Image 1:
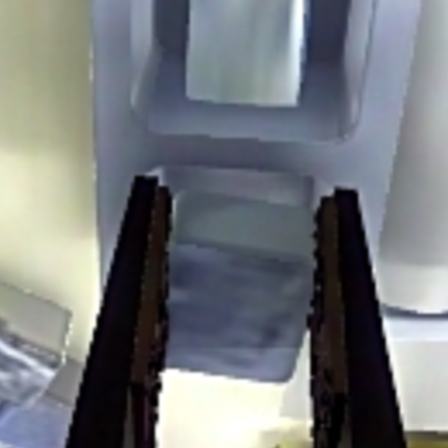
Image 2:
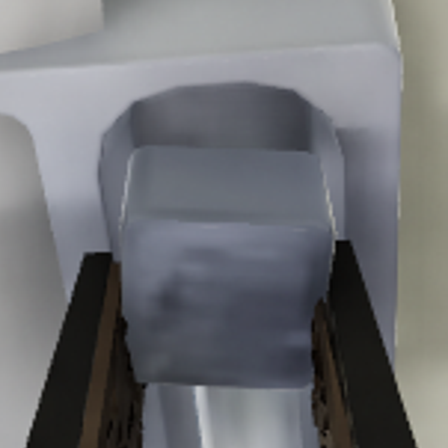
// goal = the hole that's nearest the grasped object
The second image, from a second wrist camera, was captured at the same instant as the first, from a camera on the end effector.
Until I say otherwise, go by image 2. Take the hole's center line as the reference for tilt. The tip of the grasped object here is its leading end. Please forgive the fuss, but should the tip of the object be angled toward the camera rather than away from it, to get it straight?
No
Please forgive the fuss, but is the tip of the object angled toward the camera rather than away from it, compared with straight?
Yes
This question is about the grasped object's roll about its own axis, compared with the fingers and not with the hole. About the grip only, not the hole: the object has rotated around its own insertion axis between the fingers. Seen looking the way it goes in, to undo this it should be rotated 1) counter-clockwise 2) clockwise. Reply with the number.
1
